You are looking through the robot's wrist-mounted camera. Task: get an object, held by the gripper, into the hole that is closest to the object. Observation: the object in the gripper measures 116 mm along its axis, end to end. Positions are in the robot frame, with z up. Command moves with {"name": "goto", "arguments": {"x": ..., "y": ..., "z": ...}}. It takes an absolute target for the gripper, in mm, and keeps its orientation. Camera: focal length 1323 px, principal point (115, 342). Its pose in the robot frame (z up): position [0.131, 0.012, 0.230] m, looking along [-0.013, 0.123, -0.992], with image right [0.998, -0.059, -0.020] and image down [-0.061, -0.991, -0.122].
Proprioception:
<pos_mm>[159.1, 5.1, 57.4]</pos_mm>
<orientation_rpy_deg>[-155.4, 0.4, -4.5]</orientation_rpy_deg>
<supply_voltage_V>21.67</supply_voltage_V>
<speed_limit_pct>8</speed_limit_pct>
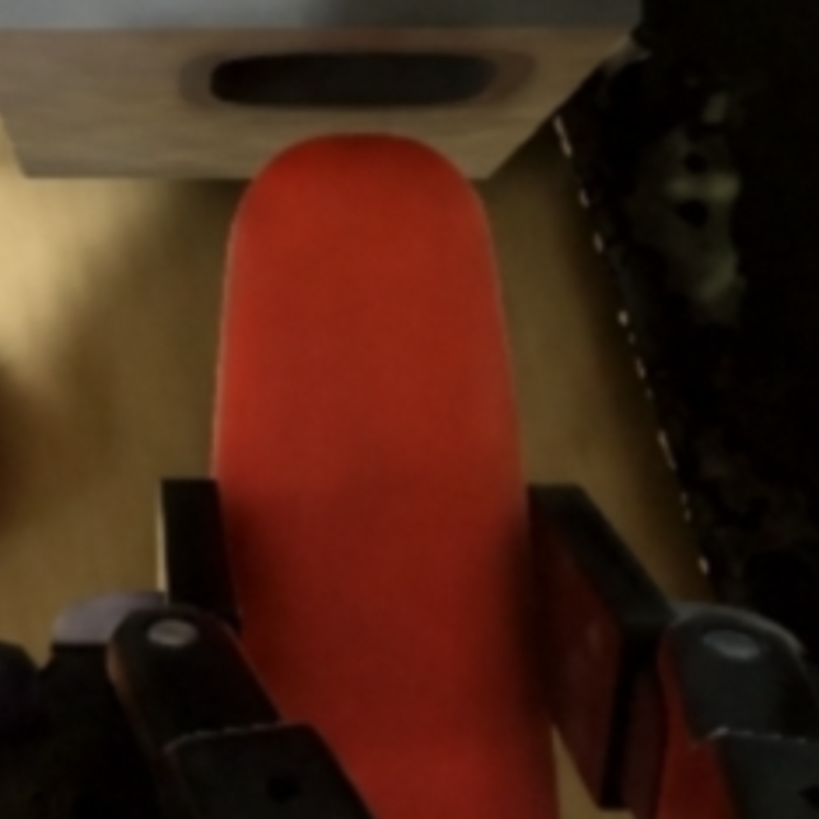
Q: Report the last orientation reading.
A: [-155.4, 0.4, -4.5]
